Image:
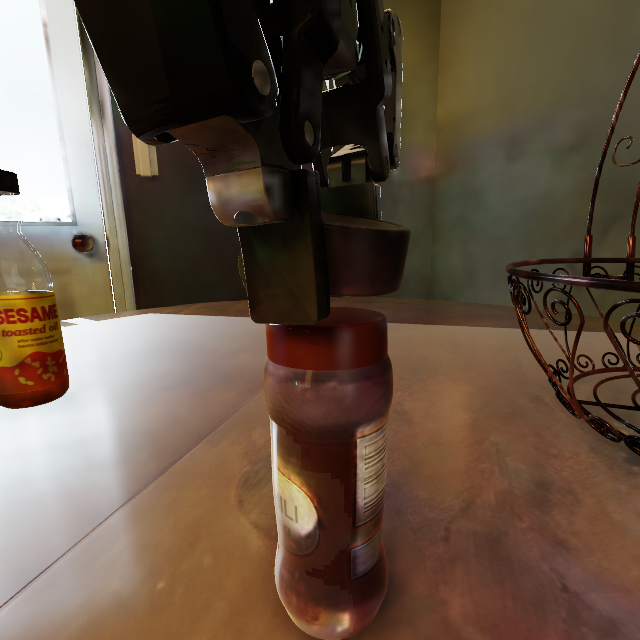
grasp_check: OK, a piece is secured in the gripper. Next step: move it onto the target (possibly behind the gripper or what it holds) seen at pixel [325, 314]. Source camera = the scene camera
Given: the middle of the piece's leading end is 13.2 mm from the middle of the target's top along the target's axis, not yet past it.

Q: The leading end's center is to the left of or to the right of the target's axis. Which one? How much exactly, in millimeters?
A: 0.0 mm

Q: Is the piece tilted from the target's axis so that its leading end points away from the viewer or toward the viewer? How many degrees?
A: Away, 9 degrees

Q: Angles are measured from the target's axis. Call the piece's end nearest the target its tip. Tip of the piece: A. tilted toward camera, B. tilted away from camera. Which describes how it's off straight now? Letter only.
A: B

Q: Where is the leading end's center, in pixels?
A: [325, 275]

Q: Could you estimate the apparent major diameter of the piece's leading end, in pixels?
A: 153 px

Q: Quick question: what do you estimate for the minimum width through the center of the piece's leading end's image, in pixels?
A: 35 px

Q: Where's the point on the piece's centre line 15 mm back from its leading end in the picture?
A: [330, 229]

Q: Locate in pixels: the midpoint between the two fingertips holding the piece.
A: [327, 306]

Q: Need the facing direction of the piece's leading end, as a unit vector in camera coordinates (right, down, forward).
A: [-0.11, 0.93, 0.34]

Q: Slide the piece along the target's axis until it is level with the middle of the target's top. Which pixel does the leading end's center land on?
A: [325, 314]
